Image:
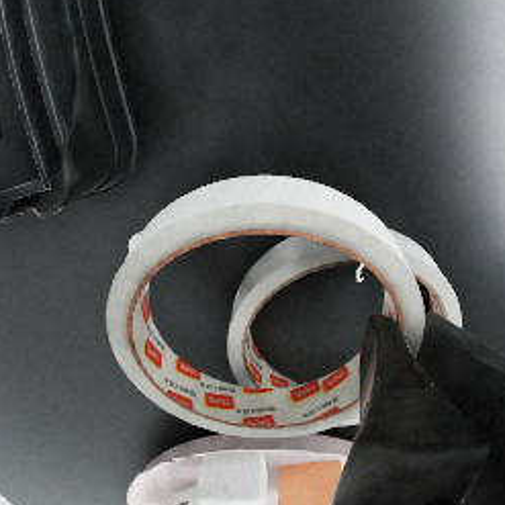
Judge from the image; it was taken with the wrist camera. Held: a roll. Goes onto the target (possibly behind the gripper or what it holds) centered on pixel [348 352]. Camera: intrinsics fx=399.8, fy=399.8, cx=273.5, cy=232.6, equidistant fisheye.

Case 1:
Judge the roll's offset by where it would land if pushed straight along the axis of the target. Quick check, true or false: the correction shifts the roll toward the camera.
False
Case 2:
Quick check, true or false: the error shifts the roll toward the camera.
True
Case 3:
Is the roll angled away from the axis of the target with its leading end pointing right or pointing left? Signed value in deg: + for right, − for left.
-0.5
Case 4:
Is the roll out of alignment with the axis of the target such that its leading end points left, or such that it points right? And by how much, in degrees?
Left, 0.5°
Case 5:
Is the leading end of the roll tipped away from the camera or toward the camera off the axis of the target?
Toward
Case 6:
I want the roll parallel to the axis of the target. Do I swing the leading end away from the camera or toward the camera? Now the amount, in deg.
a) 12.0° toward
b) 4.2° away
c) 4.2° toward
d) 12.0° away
b
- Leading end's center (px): (265, 312)
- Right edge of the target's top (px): (461, 335)
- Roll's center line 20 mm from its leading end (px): (265, 357)
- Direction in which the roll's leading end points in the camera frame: [-0.01, -0.47, 0.88]
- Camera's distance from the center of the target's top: 15.3 cm
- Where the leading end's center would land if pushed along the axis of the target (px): (266, 296)
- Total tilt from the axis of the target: 4.2°
